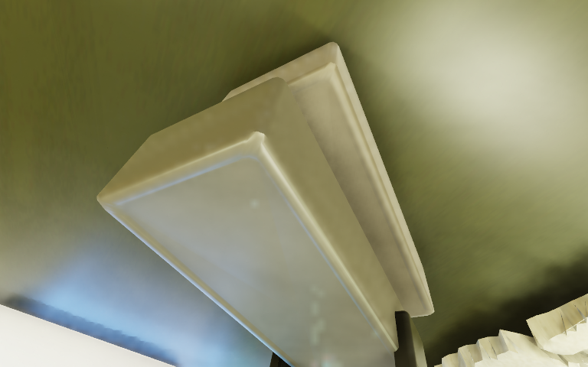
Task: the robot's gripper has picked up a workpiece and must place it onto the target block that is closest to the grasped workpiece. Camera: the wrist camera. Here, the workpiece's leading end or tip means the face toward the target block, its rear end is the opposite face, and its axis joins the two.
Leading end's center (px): [308, 248]
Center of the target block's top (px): [341, 237]
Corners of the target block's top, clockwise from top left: [200, 122], [335, 59], [436, 315], [344, 327]
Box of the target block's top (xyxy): [200, 59, 436, 327]
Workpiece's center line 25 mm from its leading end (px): [302, 311]
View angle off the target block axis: 46 degrees
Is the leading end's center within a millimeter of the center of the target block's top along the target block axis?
No
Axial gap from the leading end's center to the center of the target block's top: 7.5 mm
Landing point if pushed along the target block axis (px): [309, 234]
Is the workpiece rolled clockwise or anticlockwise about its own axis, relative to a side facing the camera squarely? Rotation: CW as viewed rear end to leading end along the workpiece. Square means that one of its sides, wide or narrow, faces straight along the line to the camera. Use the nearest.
Anticlockwise
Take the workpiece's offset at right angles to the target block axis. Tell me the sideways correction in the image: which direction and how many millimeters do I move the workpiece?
Right, 12.6 mm
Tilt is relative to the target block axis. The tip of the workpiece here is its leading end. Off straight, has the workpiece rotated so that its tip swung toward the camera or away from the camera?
Toward the camera
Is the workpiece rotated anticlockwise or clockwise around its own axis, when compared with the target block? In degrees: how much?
0 degrees
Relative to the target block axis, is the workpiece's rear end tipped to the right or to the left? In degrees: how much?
Right, 1 degree
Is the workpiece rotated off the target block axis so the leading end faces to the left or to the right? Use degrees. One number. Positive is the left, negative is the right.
1
